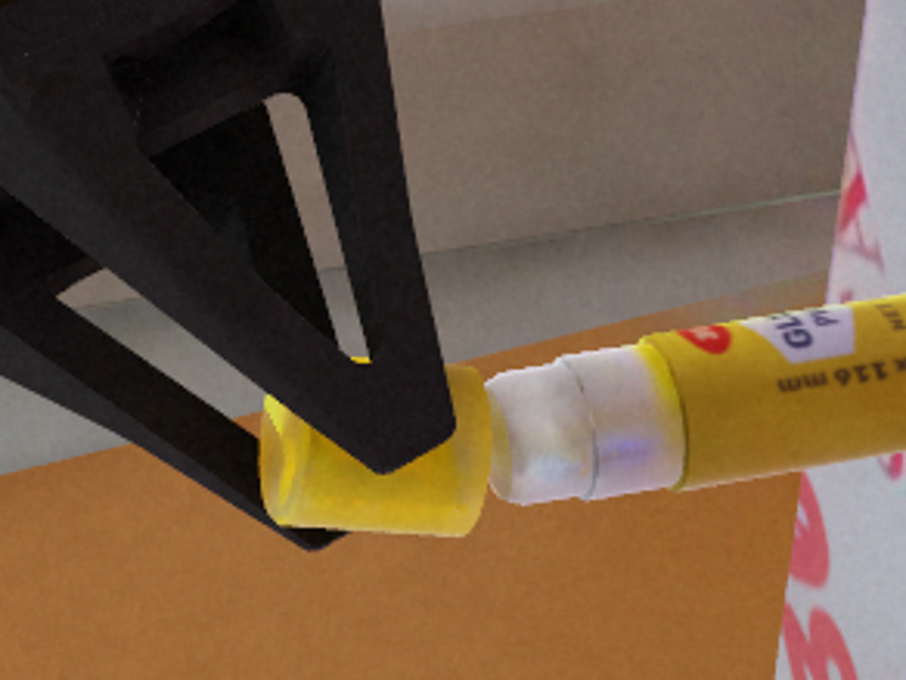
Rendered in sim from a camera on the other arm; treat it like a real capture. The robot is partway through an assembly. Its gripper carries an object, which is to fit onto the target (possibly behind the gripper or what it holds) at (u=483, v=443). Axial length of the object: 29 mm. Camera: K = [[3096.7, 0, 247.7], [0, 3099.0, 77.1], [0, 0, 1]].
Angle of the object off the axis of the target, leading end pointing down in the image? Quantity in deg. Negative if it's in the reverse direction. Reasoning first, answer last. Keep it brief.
Leading end at x=464, y=451
20 mm back along its center line: x=337, y=442
If it were straight, that would be at x=337, y=473
The difference has a component of 30.7 px up in the image
At about 6.7 px/mm, that's 30.7 / 6.7 = 4.6 mm
Its back end leans asin(4.6 / 20) = 13° that way, so its leading end points down in the image
So: 13
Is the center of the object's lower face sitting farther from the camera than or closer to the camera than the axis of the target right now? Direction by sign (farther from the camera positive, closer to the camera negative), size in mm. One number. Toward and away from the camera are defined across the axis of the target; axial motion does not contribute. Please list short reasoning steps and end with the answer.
Leading end at x=464, y=451, target at x=483, y=443
Gap along the axis ≈ 5.3 mm
Pushed straight on, it lands at x=497, y=445
Its miss has a component of 12.9 px closer to the camera
Scale that way ≈ 1.77 px/mm
Offset = 12.9 / 1.77 = 7.3 mm
So: -7.3
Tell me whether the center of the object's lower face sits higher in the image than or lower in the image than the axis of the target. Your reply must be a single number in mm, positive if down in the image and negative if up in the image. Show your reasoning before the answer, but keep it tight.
Leading end at x=464, y=451, target at x=483, y=443
Gap along the axis ≈ 5.3 mm
Pushed straight on, it lands at x=497, y=445
Its miss has a component of 4.0 px down in the image
Scale that way ≈ 6.58 px/mm
Offset = 4.0 / 6.58 = 0.6 mm
So: 0.6
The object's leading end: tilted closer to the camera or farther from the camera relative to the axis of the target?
farther
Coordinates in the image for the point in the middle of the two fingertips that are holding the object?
x=384, y=492
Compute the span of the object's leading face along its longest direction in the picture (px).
171
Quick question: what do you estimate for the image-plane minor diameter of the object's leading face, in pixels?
53
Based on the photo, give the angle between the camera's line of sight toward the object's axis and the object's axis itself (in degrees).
72
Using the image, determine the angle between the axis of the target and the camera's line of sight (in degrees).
74
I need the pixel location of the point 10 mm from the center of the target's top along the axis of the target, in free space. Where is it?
x=422, y=454
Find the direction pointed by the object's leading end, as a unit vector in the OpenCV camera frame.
[0.97, 0.10, 0.24]
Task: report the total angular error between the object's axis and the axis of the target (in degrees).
14
